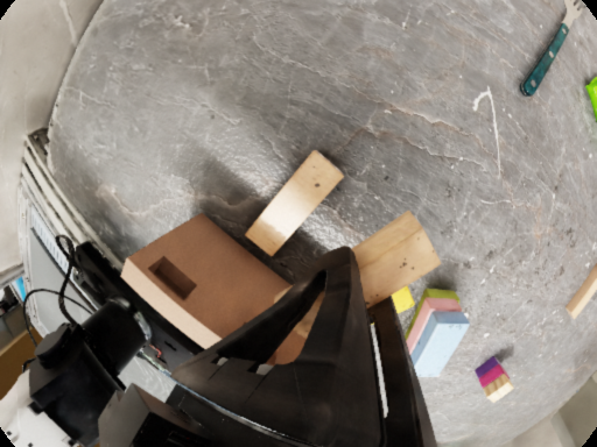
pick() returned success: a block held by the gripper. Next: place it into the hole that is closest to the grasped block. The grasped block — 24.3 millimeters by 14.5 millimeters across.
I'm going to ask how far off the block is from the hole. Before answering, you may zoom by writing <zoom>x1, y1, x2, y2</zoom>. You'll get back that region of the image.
<zoom>190, 150, 470, 430</zoom>
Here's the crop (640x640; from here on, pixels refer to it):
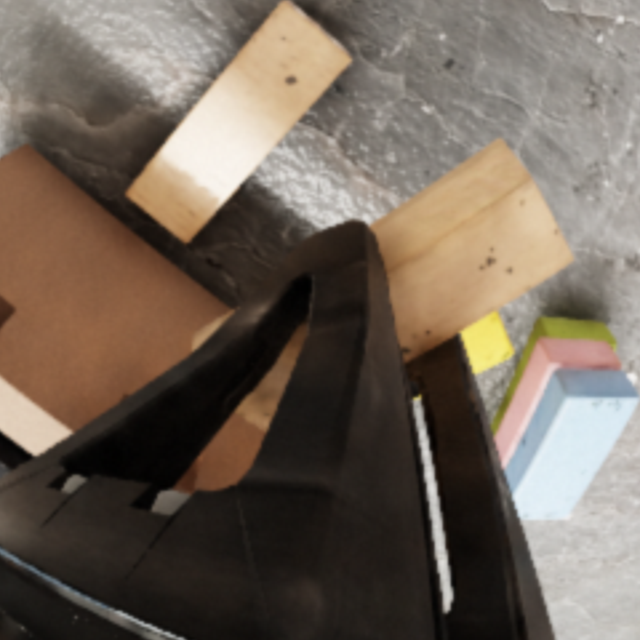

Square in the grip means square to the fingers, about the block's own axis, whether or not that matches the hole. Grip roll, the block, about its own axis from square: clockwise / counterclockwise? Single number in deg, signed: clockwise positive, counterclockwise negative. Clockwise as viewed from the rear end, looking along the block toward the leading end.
-7.5

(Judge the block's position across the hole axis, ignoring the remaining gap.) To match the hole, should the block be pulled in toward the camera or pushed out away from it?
Pulled in

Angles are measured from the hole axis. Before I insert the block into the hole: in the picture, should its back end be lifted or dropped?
Lifted

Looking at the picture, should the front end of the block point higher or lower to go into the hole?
lower

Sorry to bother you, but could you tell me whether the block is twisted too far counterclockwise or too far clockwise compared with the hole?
Counterclockwise

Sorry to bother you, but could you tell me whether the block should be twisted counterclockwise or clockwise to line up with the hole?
Clockwise

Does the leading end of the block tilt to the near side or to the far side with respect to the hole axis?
near side

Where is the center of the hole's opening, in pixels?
(157, 442)

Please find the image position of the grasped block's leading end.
(229, 384)

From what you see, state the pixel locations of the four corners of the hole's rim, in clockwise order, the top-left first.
(124, 392), (205, 448), (192, 493), (102, 435)

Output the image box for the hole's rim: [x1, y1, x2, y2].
[102, 392, 205, 493]

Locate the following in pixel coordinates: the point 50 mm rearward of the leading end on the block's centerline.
(429, 271)

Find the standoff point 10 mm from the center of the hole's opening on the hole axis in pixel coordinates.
(180, 424)

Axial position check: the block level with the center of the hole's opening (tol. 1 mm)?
no

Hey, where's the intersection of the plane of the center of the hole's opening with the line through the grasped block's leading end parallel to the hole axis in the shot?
(161, 440)
